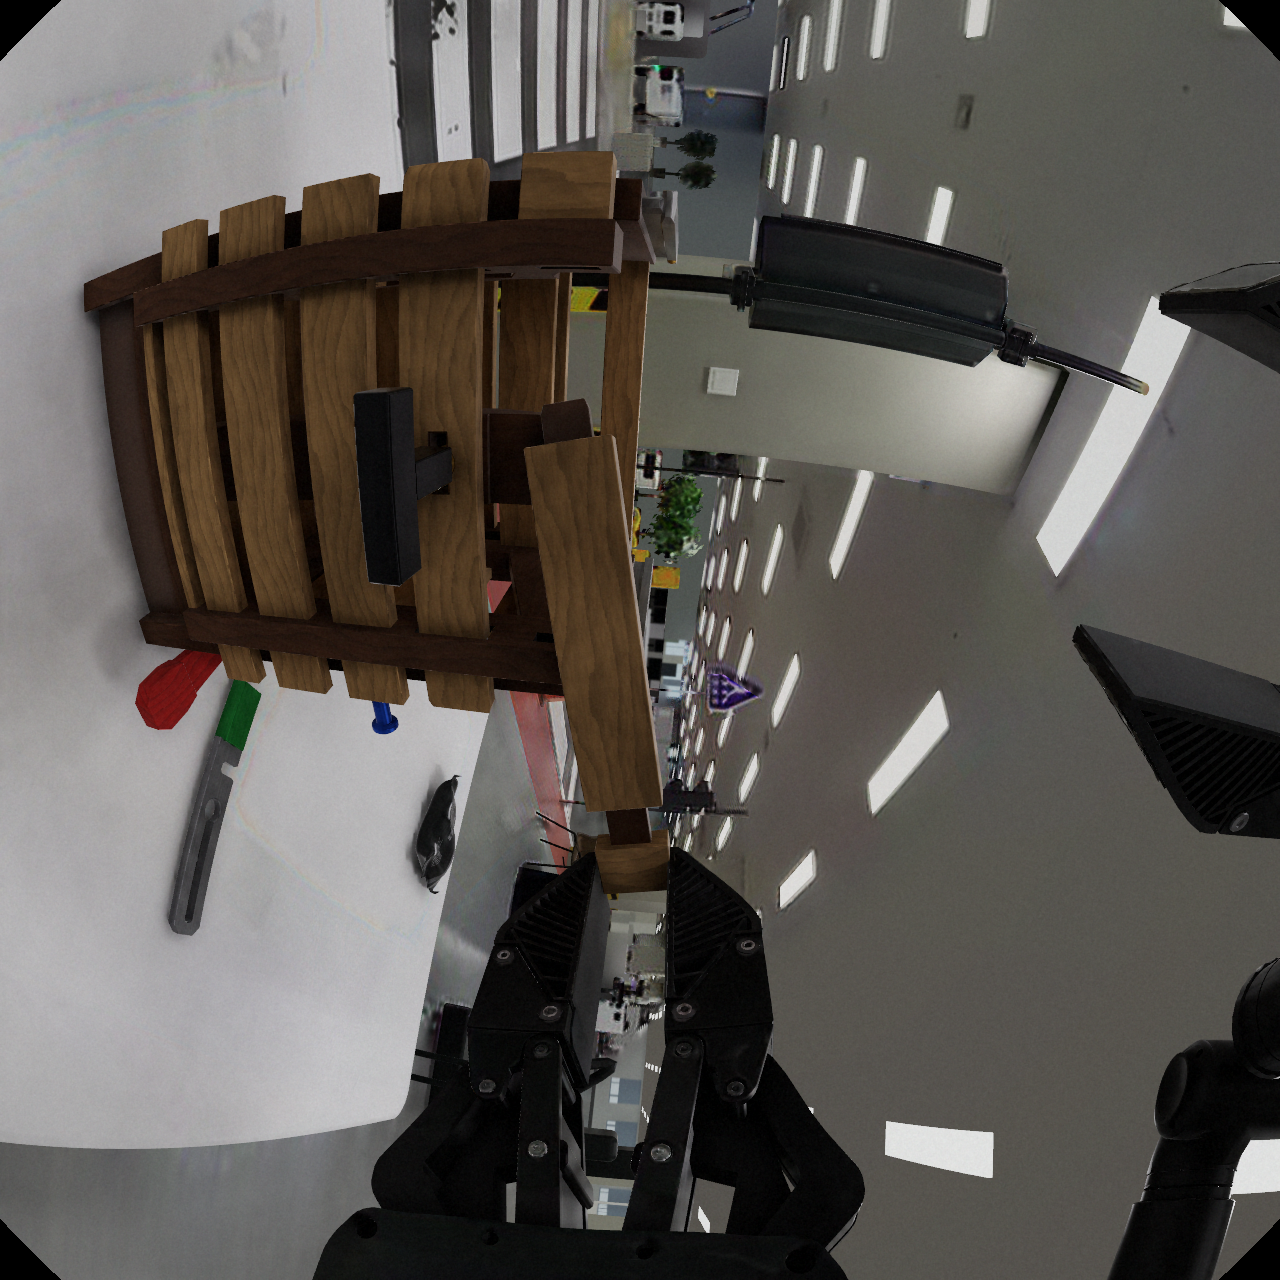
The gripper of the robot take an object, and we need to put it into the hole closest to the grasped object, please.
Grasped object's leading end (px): (564, 402)
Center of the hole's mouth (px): (568, 267)
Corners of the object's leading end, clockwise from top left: (540, 405), (585, 397), (588, 399), (544, 406)
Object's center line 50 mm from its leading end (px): (592, 596)
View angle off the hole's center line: 84 deg
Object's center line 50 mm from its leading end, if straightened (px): (560, 583)
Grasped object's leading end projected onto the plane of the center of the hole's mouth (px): (570, 266)
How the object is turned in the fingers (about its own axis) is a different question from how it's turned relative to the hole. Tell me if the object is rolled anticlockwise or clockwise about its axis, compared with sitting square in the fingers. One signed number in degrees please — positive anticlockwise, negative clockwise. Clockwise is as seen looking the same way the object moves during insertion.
0
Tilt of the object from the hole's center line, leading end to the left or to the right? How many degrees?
Left, 9 deg
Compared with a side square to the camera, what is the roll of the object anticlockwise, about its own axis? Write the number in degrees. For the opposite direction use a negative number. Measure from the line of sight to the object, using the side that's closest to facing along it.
9
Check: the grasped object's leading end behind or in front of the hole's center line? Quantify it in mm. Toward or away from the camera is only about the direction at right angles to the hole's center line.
Hard to tell from this view: probably between 9.0 mm in front and 3.0 mm behind. A closer look or another angle would help.
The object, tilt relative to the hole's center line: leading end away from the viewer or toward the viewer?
Away
